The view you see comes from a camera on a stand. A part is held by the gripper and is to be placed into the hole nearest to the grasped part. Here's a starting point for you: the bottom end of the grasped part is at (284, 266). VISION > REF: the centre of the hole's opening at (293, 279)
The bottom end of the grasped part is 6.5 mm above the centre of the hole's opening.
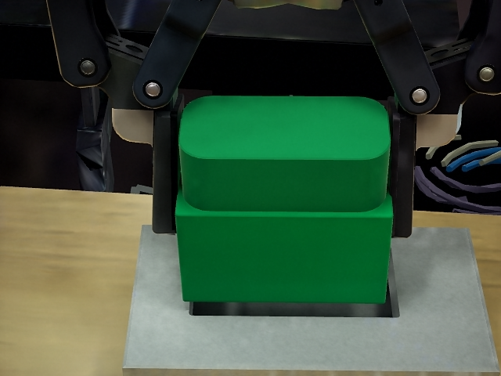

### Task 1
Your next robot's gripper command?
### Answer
Swing the part's tail end 5 degrees away from the camera, pivoting on its lower end. Shift the part 3.1 mm right and 1.1 mm away from the camera. Then guide it straight in.
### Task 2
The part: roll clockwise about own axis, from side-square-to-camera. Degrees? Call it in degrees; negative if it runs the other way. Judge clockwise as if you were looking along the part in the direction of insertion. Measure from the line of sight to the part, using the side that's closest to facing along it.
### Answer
0
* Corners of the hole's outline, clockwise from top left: (194, 244), (390, 245), (400, 317), (188, 315)
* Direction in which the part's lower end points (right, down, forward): [0.02, 0.73, 0.68]
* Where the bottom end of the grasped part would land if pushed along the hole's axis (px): (283, 281)
